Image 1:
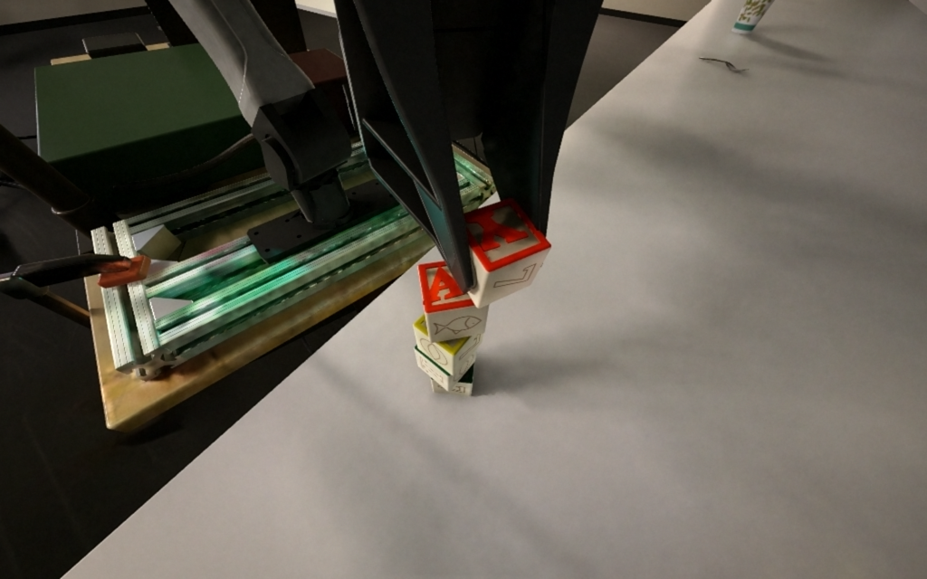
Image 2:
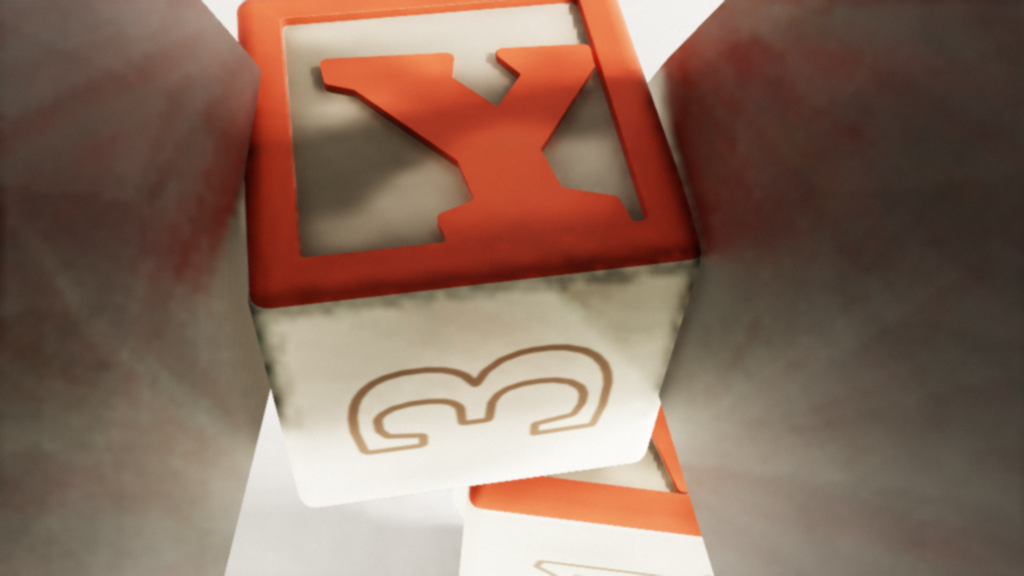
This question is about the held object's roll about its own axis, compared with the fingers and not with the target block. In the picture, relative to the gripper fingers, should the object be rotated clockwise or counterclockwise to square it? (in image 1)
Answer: It should be rotated clockwise.
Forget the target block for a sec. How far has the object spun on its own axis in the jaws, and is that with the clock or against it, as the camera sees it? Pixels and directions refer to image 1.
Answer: 7 degrees against the clock
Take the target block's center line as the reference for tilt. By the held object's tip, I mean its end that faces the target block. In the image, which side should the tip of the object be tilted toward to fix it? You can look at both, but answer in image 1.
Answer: Right
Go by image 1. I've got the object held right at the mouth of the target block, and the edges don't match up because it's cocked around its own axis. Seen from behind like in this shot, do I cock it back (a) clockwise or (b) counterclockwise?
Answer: a
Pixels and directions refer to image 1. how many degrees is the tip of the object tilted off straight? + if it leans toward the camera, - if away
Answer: -6°
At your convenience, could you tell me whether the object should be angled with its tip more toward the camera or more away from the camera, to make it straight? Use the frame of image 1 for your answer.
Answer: Toward
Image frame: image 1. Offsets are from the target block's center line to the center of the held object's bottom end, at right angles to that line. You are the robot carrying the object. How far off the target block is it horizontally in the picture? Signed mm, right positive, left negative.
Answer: +17.6 mm
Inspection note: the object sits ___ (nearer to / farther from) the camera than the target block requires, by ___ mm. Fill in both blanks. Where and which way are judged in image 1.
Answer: Farther from, 5.6 mm
